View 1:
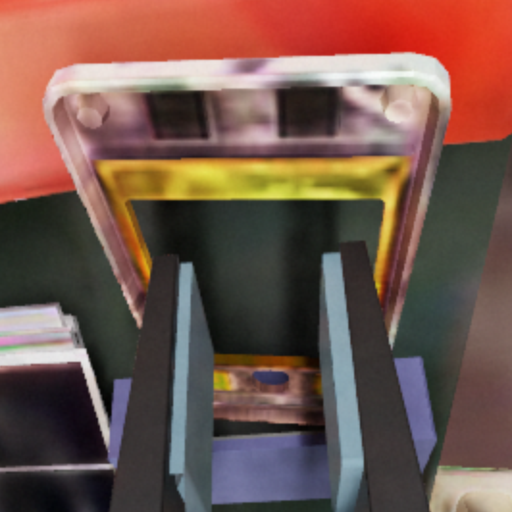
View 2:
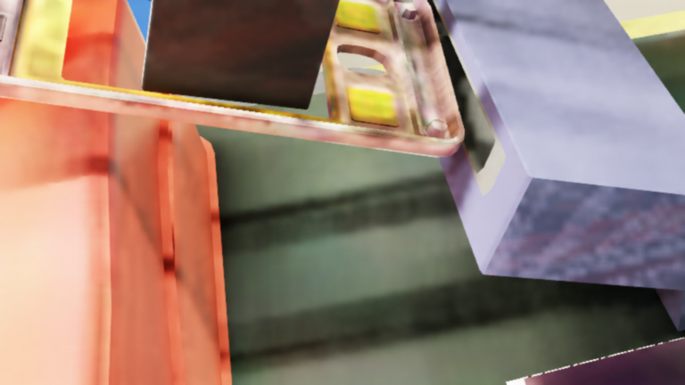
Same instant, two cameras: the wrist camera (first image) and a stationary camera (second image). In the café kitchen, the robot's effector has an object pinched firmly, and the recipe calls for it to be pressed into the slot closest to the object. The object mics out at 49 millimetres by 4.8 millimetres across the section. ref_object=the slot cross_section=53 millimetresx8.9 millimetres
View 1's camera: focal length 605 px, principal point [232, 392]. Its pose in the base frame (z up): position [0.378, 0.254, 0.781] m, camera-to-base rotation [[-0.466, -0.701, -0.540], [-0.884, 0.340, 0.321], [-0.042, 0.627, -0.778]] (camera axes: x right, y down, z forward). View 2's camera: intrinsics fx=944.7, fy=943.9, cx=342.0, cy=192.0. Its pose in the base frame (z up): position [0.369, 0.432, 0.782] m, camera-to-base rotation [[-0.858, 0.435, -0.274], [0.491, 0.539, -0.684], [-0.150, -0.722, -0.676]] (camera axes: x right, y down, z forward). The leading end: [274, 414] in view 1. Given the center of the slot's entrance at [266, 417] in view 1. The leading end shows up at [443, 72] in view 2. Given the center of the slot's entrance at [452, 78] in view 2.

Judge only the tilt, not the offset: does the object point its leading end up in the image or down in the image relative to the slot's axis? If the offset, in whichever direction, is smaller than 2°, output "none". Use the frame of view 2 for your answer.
none

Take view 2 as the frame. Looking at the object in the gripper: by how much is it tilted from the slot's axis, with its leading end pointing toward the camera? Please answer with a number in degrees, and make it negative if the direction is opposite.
1

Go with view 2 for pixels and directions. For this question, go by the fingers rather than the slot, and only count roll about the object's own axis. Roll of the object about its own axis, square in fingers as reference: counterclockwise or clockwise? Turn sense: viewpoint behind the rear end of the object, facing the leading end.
clockwise

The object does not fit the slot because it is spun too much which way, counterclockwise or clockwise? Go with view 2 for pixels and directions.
clockwise

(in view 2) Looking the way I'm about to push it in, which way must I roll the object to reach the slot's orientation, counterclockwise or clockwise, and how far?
Counterclockwise, 7°.

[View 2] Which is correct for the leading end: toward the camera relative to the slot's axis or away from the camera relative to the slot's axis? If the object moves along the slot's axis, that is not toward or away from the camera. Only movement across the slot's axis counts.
away

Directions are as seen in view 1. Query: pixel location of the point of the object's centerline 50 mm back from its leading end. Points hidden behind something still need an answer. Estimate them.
[261, 299]

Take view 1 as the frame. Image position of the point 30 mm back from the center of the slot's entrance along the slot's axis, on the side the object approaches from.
[254, 359]

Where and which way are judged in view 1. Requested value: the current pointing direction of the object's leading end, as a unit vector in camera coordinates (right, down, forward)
[0.11, 0.45, 0.89]

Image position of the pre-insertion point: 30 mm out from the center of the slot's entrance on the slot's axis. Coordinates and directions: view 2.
[311, 58]

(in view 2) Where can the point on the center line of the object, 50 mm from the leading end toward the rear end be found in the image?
[202, 32]

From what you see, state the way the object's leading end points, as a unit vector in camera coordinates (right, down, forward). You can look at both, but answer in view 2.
[0.95, 0.12, 0.28]

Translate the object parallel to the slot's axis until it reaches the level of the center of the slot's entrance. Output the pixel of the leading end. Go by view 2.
[449, 73]

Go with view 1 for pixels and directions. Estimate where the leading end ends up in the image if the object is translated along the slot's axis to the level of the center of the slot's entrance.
[274, 416]

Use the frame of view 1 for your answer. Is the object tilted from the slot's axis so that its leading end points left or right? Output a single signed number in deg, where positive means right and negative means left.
-1
